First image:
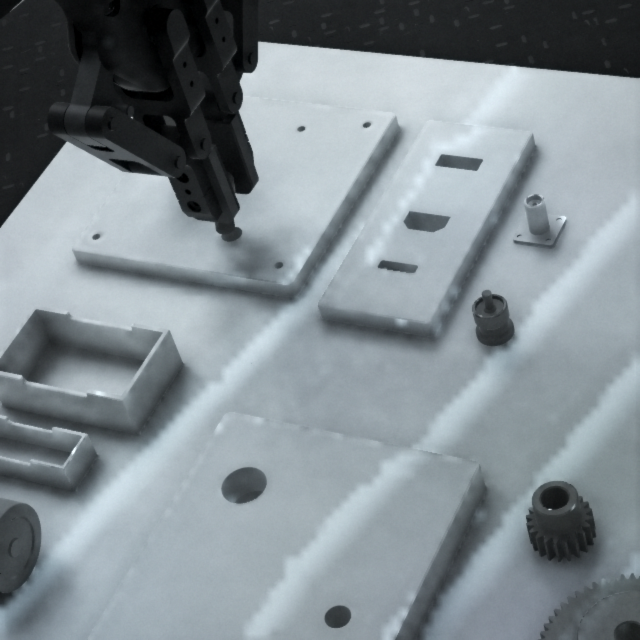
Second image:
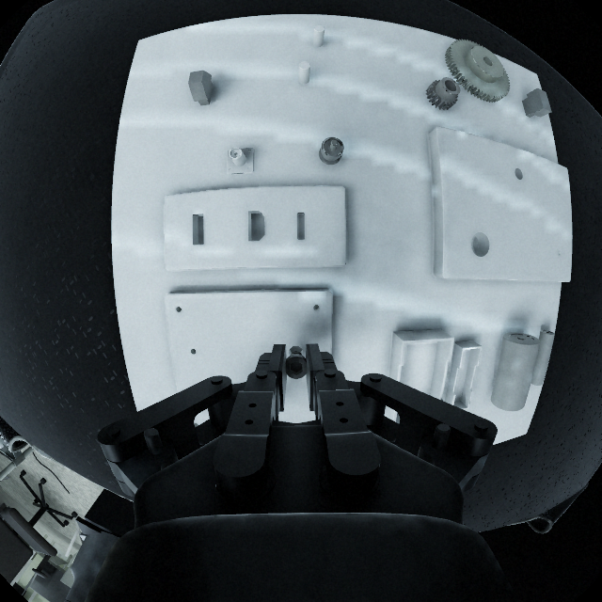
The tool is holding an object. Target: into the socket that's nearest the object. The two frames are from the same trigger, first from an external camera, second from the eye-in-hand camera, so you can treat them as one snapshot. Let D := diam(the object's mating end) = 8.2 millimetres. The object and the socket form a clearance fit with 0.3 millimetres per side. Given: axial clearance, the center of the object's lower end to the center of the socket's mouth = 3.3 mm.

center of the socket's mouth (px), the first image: (231, 234)
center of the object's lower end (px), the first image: (225, 228)
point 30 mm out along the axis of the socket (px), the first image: (212, 180)
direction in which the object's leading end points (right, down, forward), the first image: [0.07, 0.66, 0.75]
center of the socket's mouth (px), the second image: (295, 352)
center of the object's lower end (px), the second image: (296, 357)
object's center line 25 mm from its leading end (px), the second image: (296, 366)
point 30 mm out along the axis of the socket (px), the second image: (295, 371)
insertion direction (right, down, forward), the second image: [-0.02, -0.18, 0.98]
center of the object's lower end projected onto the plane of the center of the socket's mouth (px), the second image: (296, 355)
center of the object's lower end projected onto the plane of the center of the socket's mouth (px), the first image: (227, 233)

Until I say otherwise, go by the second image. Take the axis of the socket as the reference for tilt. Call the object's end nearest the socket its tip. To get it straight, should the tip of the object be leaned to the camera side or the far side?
Lean it 10° to the camera side.

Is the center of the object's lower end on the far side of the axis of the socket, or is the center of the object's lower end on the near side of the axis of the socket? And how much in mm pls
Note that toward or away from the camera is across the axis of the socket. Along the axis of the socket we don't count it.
far side, 2.0 mm

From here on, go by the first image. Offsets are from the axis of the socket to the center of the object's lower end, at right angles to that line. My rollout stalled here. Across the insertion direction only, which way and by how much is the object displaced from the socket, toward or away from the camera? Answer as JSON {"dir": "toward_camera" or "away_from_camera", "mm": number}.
{"dir": "away_from_camera", "mm": 1.1}

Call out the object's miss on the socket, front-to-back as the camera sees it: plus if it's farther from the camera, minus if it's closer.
+1.1 mm
